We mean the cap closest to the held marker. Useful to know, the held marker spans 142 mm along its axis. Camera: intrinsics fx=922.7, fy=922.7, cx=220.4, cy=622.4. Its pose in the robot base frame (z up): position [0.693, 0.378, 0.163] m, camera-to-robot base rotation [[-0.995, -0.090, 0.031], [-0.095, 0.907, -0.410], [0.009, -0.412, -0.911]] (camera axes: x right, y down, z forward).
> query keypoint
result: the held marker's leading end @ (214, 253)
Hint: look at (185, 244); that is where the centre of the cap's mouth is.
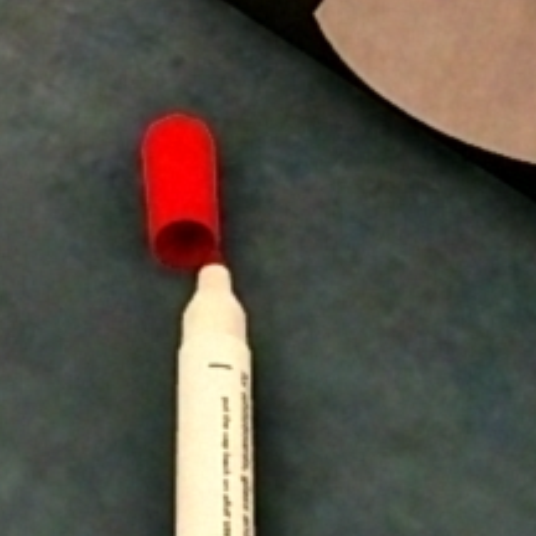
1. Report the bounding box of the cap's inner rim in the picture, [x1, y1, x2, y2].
[155, 220, 214, 267]

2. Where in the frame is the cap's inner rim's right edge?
(214, 242)

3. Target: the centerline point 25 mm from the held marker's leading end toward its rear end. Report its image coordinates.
(214, 350)

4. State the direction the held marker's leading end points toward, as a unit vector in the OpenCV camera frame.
[-0.01, -0.93, 0.36]

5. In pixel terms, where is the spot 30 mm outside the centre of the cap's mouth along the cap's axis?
(192, 349)

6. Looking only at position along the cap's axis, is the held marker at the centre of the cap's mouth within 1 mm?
no

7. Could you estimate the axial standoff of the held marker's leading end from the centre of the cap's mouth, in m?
0.0112

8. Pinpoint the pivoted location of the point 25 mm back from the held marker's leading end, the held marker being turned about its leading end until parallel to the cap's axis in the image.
(222, 345)

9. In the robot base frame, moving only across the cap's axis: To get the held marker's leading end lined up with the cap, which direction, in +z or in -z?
-z

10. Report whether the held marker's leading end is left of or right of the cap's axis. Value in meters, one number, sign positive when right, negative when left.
0.0062

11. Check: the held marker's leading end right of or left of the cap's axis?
right

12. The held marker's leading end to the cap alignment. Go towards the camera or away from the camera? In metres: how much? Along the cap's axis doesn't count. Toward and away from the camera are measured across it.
0.0076 m away

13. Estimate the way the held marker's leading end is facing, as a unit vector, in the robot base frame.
[0.10, -0.99, 0.06]

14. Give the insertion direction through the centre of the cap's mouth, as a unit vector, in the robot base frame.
[0.16, -0.99, 0.00]

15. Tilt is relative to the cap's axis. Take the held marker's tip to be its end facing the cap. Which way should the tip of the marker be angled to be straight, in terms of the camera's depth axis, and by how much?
Away from the camera, 3°

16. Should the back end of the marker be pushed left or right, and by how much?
Right, 4°

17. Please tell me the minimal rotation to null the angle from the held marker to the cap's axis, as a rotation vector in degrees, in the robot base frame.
[3, 1, 4]
